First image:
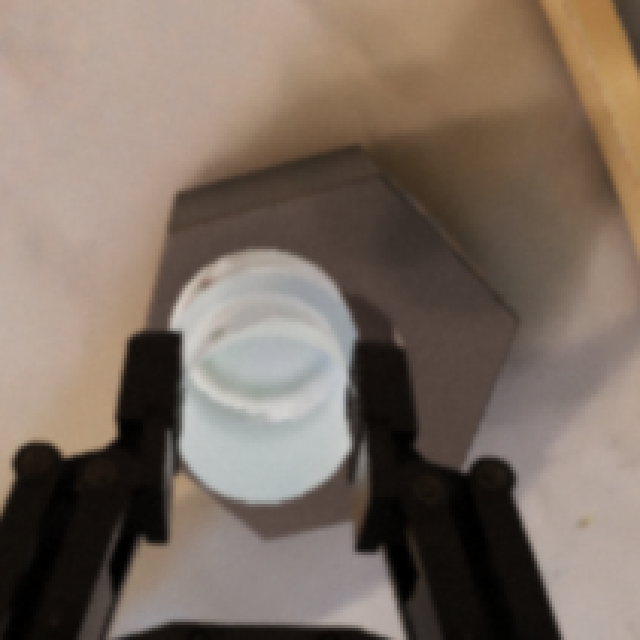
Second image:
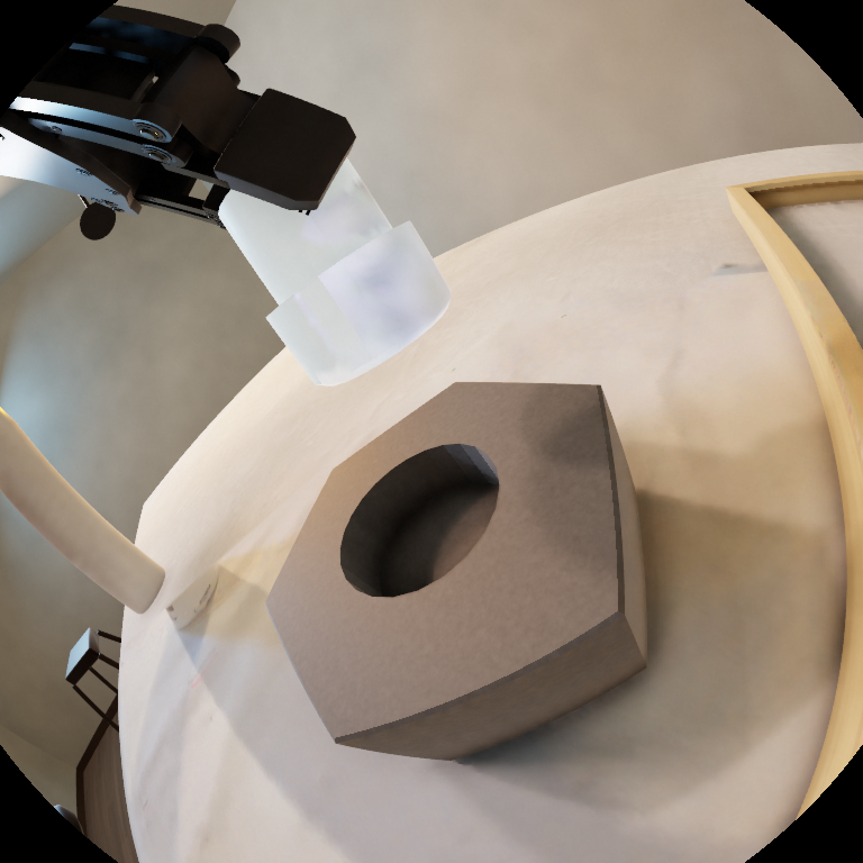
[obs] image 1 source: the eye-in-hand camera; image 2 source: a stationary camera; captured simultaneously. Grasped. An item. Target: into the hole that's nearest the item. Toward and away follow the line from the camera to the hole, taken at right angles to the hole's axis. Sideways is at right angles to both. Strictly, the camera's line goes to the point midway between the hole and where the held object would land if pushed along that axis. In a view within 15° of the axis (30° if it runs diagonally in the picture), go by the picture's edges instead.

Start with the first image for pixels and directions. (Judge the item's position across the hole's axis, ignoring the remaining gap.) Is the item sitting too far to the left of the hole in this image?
Yes
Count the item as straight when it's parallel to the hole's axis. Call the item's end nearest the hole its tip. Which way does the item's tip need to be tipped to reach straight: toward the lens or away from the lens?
Toward the lens, by 3.1°.
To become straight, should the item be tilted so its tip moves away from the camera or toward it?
It should be tilted so its tip moves toward the camera.
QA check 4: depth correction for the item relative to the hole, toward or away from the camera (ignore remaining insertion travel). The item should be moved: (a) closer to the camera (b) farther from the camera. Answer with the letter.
b
